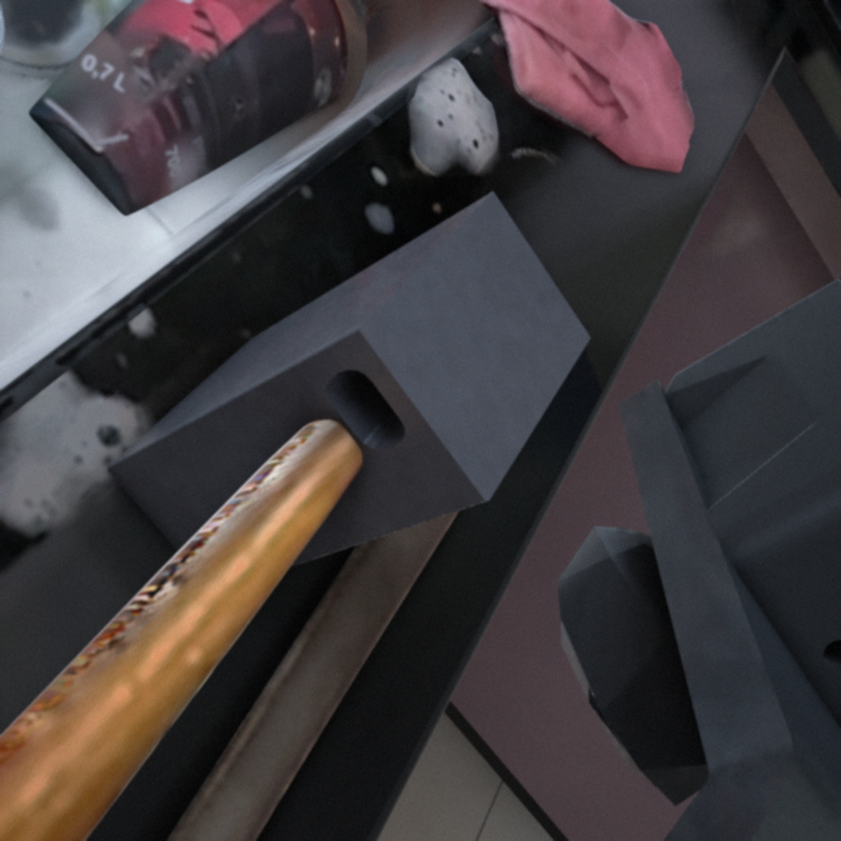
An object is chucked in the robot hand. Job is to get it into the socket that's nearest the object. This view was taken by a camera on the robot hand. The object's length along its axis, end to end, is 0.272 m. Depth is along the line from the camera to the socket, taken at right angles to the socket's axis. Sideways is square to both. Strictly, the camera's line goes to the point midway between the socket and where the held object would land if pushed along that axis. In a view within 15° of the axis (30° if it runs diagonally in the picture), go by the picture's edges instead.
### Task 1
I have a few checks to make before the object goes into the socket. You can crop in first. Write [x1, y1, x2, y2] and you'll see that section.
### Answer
[80, 320, 410, 650]
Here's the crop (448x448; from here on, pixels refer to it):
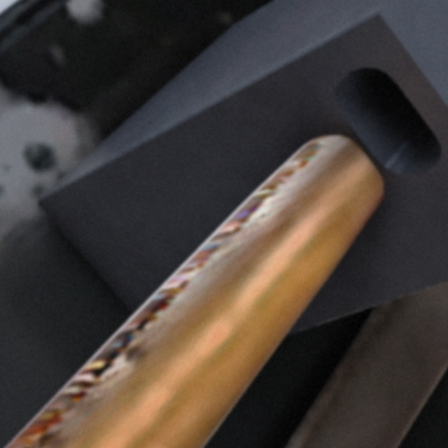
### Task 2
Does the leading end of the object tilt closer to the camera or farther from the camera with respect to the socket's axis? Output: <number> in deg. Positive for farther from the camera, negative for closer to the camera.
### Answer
-1
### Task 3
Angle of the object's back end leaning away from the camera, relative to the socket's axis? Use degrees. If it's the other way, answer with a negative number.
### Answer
+1
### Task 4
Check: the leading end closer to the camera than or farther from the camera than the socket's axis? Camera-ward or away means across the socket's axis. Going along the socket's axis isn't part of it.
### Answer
farther
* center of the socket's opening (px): (386, 122)
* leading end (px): (349, 165)
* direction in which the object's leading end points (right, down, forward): [0.44, -0.57, 0.70]
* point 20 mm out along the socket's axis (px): (296, 227)
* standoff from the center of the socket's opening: 0.0002 m
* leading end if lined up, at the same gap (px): (386, 123)
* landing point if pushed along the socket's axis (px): (349, 164)
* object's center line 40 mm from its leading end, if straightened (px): (150, 395)
